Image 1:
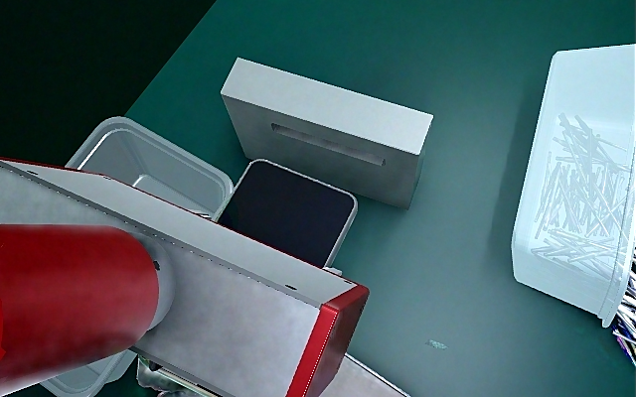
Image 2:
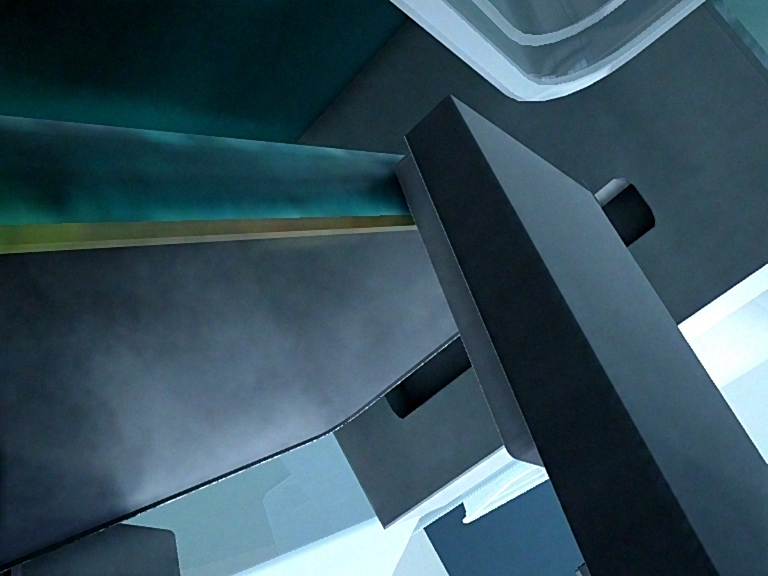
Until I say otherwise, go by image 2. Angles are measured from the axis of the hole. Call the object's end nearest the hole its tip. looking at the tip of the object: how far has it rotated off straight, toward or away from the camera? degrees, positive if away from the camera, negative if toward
+7°

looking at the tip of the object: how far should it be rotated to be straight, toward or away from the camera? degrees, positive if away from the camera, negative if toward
-7°

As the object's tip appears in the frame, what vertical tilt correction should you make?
Tip tilted down

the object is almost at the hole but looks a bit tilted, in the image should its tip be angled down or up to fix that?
its tip should be angled down.

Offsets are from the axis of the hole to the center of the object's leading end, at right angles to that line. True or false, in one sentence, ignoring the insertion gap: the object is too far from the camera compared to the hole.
False, it is not too far from the camera.
